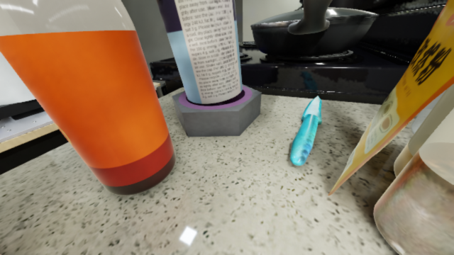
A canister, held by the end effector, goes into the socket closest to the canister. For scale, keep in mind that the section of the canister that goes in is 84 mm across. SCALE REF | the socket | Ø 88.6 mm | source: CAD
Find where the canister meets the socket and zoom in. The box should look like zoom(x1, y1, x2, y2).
zoom(120, 0, 300, 180)
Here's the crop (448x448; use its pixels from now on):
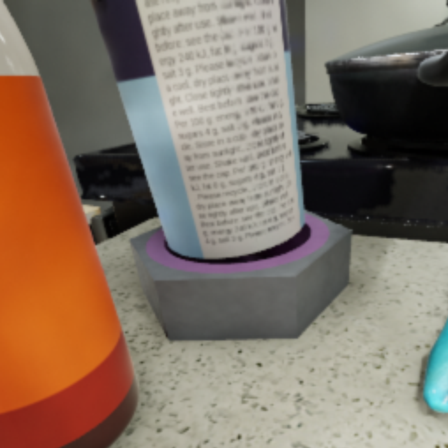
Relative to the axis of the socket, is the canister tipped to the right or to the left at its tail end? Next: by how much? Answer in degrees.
5° left
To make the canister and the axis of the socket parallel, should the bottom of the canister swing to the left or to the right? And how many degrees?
5° left
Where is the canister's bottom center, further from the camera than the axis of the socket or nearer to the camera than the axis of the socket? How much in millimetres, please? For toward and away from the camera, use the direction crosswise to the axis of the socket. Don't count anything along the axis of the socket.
Unclear from this view: somewhere between 5 mm nearer and 9 mm further. I'd look again from closer, or from another side.
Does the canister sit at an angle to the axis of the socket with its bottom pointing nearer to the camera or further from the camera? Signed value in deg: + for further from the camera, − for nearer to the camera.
+3
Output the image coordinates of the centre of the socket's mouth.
[238, 234]
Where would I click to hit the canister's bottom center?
[235, 226]
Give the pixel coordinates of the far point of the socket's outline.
[235, 212]
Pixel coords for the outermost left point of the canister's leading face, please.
[167, 238]
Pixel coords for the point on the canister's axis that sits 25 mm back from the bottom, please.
[227, 185]
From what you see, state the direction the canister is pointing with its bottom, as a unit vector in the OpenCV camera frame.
[0.14, 0.81, 0.57]
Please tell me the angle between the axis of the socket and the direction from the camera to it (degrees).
71
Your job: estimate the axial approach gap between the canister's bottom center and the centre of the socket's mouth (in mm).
4
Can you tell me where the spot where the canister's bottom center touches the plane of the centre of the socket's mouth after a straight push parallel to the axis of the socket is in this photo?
[236, 233]
